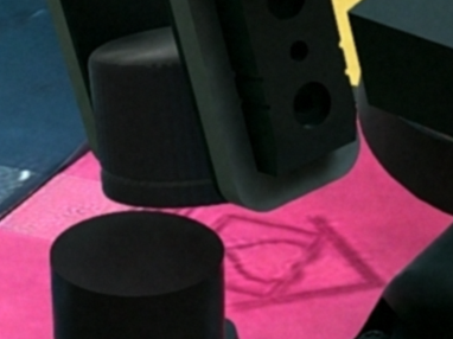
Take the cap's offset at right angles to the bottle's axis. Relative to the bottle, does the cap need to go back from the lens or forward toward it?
Forward toward the lens, 2.6 mm.
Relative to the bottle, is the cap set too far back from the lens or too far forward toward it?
Too far back from the lens, 2.6 mm.
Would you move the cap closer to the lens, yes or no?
Yes
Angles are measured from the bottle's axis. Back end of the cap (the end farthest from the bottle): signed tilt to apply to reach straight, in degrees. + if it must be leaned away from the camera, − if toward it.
-13°
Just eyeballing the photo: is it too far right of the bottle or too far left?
It's too far right.
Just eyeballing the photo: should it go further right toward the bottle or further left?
It should go further left.
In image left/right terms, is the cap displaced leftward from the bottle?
No
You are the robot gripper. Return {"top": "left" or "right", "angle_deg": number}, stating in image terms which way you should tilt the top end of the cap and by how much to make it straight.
{"top": "right", "angle_deg": 6}
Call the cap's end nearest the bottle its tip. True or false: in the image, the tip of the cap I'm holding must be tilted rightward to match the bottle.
False
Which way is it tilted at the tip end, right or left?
right
